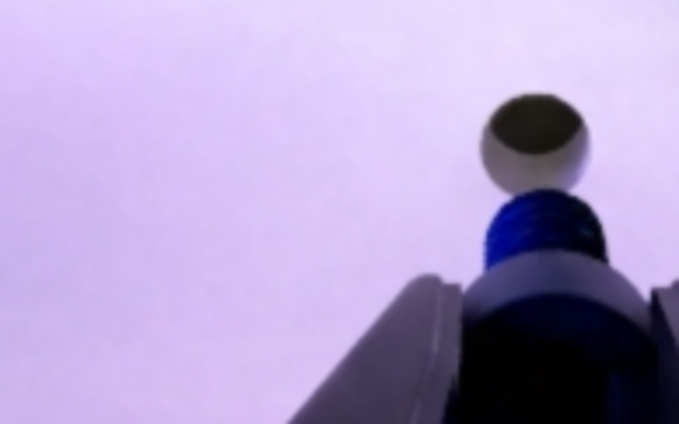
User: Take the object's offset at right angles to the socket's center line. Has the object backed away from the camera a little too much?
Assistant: No
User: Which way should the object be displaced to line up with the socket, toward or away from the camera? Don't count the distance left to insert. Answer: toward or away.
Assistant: away
